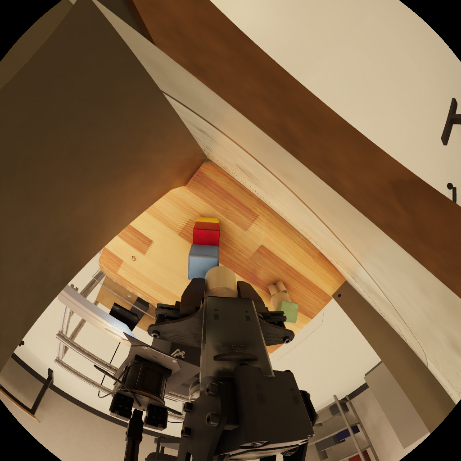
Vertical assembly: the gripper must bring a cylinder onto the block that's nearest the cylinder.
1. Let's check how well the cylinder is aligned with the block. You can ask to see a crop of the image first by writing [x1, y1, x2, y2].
[150, 210, 270, 330]
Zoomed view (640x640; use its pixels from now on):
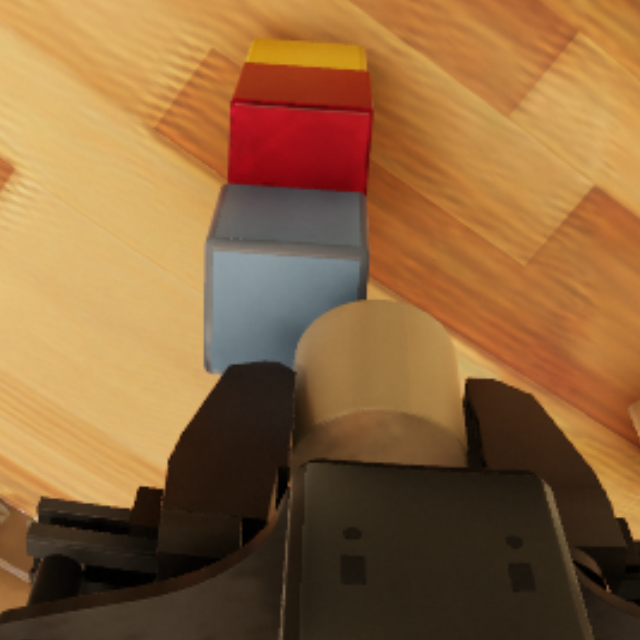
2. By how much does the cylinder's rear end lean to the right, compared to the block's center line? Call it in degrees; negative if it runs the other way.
-0.7
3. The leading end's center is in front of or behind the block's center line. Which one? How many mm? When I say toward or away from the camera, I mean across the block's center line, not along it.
Behind, 4.4 mm
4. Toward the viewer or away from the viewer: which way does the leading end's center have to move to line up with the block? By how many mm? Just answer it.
Toward, 4.4 mm
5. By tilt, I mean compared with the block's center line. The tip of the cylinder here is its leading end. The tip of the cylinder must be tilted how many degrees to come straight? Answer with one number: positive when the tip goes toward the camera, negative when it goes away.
-7.7°
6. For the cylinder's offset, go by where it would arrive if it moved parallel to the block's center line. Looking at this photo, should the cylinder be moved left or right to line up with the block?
It should be moved left.
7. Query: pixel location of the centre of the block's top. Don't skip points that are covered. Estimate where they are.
(283,317)
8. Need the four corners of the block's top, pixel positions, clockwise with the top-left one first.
(203,240), (370,252), (359,386), (203,376)
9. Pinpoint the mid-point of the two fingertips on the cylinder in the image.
(374,419)
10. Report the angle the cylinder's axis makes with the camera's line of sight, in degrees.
39.6°
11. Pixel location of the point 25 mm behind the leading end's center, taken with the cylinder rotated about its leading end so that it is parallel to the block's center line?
(380,443)
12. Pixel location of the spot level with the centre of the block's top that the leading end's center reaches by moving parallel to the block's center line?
(374,339)
